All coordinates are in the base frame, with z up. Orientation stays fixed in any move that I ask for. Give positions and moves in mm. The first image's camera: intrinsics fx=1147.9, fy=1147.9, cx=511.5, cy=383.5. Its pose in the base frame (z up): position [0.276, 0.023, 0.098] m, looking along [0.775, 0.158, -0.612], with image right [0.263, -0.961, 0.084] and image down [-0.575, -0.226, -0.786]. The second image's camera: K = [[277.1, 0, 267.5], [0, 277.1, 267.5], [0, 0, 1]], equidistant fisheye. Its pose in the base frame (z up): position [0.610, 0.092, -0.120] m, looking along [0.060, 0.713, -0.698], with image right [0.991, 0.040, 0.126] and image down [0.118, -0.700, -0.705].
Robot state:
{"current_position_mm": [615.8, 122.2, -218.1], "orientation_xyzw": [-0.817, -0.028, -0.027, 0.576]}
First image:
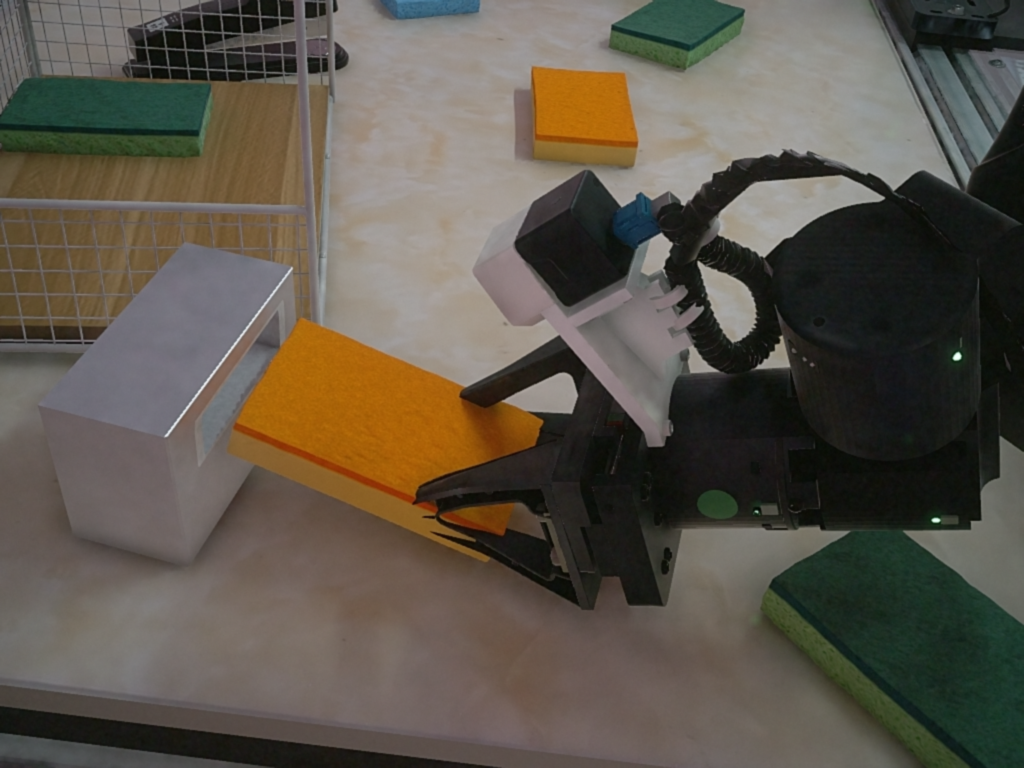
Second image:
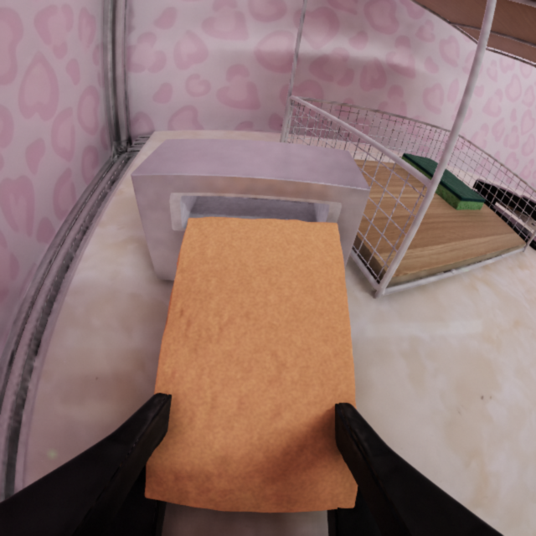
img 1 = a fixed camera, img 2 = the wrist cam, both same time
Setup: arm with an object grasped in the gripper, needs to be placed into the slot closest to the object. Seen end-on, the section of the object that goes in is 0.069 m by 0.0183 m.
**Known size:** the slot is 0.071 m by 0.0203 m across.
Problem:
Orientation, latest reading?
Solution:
[-0.817, -0.028, -0.027, 0.576]
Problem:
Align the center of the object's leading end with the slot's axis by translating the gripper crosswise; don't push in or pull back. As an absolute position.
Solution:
[611.2, 122.2, -215.4]
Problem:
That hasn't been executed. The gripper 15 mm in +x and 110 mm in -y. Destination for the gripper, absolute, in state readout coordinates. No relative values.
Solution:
[630.8, 12.2, -218.1]
